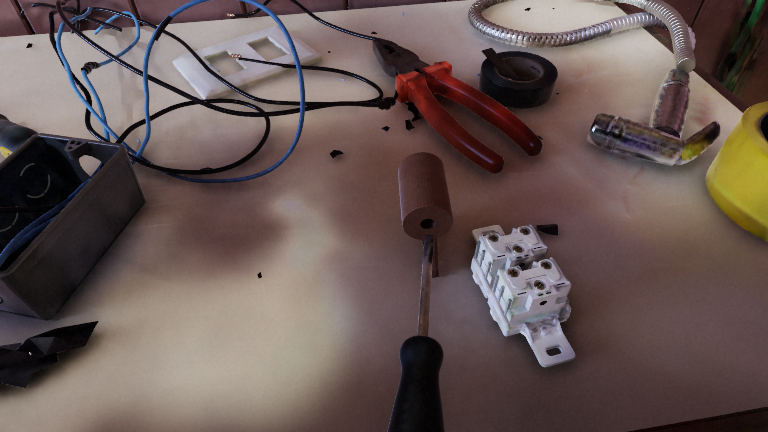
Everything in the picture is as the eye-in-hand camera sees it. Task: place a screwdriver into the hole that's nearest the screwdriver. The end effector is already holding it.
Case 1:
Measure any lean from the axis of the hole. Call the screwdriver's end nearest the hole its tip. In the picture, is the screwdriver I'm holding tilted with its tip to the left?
No
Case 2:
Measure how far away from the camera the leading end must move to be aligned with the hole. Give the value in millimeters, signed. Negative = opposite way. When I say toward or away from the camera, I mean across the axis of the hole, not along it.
0
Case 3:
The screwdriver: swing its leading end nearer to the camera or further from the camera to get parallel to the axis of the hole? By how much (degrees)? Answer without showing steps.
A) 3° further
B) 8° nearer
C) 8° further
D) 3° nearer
D
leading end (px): (429, 235)
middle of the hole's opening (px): (427, 223)
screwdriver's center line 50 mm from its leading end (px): (423, 317)
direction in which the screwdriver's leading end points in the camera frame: [0.11, -0.69, 0.71]
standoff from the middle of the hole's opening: 8 mm
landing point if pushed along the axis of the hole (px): (427, 223)
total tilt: 9°
